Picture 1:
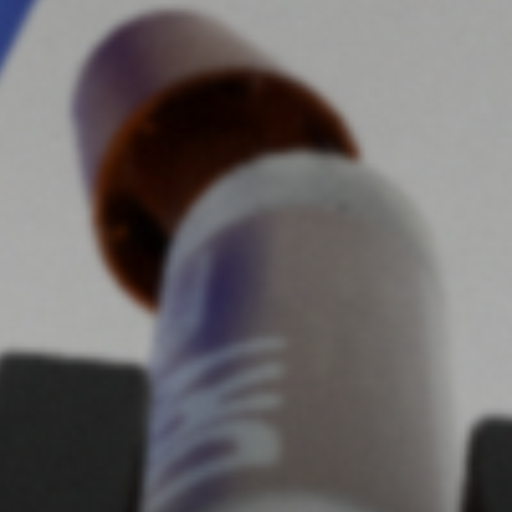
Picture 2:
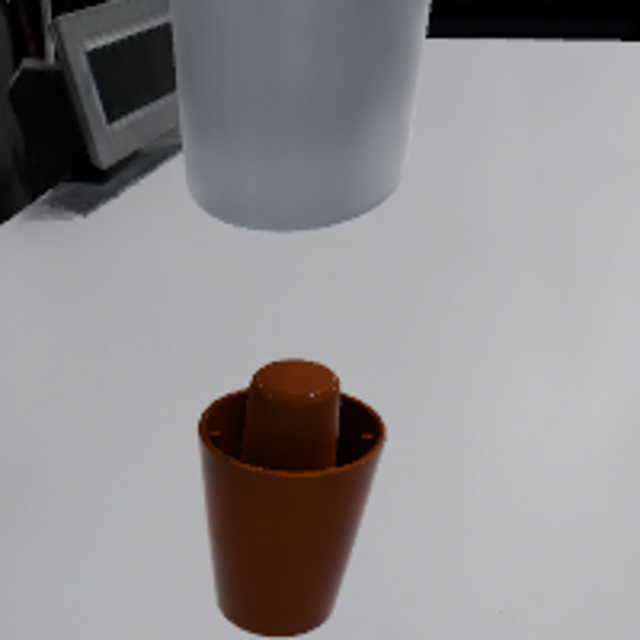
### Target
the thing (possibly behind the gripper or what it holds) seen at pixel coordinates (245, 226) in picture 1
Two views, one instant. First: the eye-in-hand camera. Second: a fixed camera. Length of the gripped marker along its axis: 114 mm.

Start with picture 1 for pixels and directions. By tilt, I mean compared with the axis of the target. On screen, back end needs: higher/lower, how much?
Lower, 8°

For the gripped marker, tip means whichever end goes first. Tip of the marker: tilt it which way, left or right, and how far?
12° to the left

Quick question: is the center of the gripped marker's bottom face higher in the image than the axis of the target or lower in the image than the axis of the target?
higher

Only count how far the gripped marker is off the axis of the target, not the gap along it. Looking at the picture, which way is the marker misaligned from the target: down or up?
Up
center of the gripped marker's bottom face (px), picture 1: x=304, y=287
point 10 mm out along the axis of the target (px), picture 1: x=275, y=274
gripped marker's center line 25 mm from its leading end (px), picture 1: x=300, y=380
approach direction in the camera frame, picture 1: [-0.25, -0.26, 0.93]
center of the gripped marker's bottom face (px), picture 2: x=294, y=170
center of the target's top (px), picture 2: x=296, y=375
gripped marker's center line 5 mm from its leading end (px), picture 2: x=295, y=101
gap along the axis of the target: 17 mm
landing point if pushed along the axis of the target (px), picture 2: x=278, y=376
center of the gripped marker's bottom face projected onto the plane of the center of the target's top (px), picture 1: x=250, y=202
